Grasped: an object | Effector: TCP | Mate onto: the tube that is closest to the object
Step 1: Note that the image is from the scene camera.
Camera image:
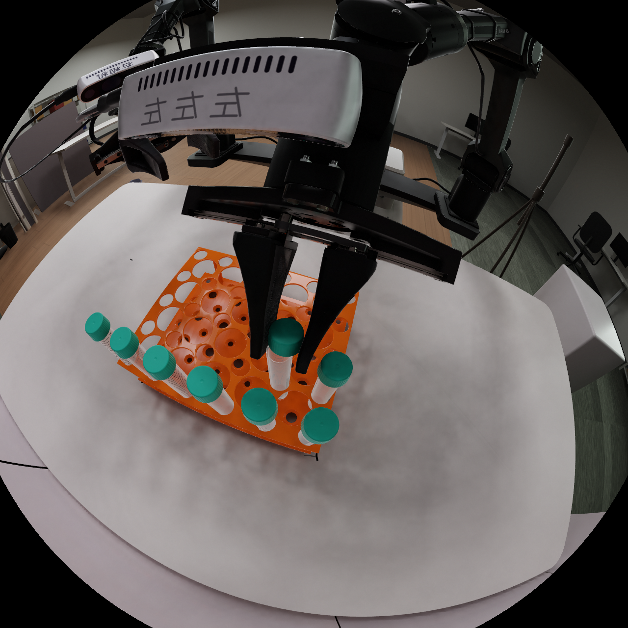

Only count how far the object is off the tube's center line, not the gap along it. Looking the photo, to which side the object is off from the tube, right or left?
Right

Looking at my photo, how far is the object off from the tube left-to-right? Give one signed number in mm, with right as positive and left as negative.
+3.5 mm

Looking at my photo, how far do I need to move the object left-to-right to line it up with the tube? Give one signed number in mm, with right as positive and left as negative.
-3.5 mm

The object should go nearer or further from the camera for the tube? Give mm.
Nearer, 4.5 mm.

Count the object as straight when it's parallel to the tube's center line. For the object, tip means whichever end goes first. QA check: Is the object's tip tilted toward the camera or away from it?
The tip is tilted 7° toward the camera.

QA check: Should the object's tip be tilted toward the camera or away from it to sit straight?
The tip should be tilted 7° away from the camera.
